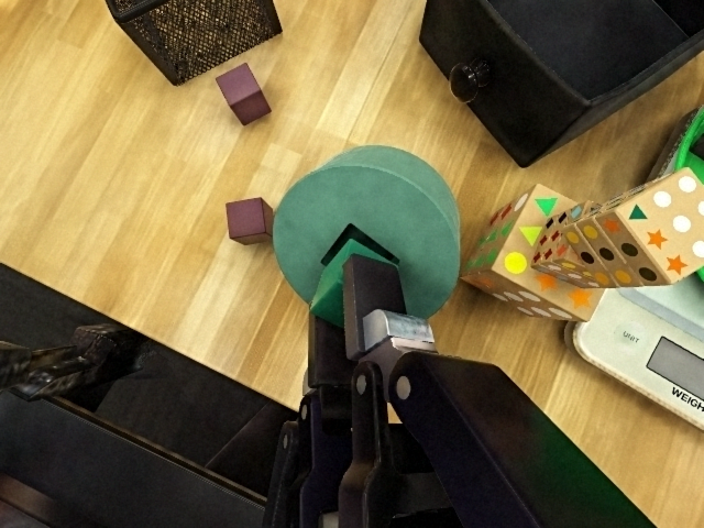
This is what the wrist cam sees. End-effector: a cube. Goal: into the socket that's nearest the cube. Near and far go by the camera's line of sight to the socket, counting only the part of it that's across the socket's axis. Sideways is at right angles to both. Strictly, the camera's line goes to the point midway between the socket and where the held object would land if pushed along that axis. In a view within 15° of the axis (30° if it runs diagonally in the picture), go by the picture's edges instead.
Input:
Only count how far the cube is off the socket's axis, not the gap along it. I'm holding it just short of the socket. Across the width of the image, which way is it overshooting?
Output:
To the right.
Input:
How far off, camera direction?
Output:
3 mm too close to the camera.
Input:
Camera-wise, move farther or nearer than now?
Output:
Farther
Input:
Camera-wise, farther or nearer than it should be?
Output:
Nearer
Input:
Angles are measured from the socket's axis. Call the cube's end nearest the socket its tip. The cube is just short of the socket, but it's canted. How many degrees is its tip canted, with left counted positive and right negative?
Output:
+10°
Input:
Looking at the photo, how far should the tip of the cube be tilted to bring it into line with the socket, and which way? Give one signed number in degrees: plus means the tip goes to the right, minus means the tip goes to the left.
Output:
10°
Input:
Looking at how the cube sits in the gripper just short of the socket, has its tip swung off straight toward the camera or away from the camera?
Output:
Its tip has swung 7° toward the camera.
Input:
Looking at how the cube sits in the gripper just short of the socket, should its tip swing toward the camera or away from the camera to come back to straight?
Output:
Its tip should swing 7° away from the camera.
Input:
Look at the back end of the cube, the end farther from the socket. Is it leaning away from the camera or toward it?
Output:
Away
